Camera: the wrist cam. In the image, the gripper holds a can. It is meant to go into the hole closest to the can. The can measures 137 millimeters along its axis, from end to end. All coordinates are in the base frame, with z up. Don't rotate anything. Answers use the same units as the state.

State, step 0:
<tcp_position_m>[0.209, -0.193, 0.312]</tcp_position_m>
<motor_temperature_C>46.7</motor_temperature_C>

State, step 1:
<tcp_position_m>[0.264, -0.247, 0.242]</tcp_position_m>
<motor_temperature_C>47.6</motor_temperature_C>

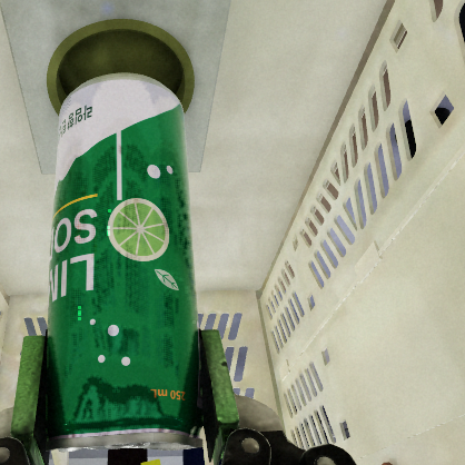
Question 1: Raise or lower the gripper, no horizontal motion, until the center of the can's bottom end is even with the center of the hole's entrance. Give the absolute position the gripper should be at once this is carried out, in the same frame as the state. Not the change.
[0.264, -0.247, 0.235]

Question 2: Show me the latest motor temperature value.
47.6 C
